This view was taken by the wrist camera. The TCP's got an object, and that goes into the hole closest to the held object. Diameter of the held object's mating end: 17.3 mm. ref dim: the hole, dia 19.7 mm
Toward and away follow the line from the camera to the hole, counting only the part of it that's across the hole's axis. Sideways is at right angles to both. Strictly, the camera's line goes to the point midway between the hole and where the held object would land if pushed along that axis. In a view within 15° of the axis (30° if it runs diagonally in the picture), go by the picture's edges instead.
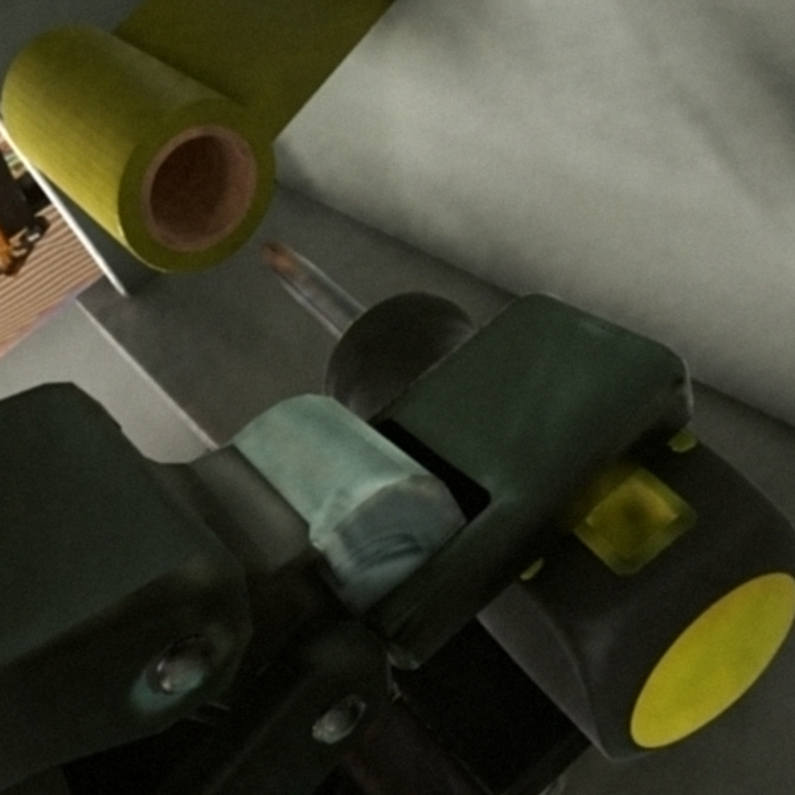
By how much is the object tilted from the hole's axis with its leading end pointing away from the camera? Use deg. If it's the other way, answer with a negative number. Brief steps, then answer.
If it were straight, the object would be seen about 42° from end-on
It's seen about 37° from end-on
Its rear end leans 42 - 37 = 5° closer to the camera, so its leading end points farther from the camera
Answer: 5
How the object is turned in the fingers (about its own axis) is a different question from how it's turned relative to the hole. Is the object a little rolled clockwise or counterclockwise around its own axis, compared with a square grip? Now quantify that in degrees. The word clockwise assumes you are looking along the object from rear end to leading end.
counterclockwise, 10 degrees
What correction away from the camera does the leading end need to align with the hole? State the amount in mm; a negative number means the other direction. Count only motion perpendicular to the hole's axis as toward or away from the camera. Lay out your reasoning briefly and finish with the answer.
Leading end at [263, 243], hole at [200, 190]
Gap along the axis ≈ 8.4 mm
Pushed straight in, it lands at [238, 225]
Its miss has a component of 51.1 px farther from the camera
Scale that way ≈ 4.41 px/mm
Offset = 51.1 / 4.41 = 11.6 mm
Answer: -11.6
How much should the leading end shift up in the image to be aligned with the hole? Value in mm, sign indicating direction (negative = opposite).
1.2
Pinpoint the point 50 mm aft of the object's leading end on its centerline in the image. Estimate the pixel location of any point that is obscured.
[424, 394]
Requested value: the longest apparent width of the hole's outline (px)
113 px
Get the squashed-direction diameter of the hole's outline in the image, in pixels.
90 px
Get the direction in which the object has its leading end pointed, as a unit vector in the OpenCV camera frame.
[-0.45, -0.46, 0.76]
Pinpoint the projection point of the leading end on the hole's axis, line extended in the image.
[225, 207]
